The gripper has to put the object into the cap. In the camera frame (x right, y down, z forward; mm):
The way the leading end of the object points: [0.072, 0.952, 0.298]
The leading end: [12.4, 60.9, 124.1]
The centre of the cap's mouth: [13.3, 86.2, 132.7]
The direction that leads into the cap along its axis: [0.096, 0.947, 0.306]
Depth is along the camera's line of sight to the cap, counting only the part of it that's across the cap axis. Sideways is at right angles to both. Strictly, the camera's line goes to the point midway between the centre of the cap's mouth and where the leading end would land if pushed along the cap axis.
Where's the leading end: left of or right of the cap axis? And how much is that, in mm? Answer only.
right, 2 mm
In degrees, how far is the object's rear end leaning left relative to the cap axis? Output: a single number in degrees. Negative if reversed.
-1
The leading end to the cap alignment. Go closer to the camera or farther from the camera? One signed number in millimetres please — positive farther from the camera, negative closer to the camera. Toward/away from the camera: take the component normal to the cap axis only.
0
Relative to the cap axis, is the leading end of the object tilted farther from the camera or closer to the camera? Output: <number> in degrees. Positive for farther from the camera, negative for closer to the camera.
-1
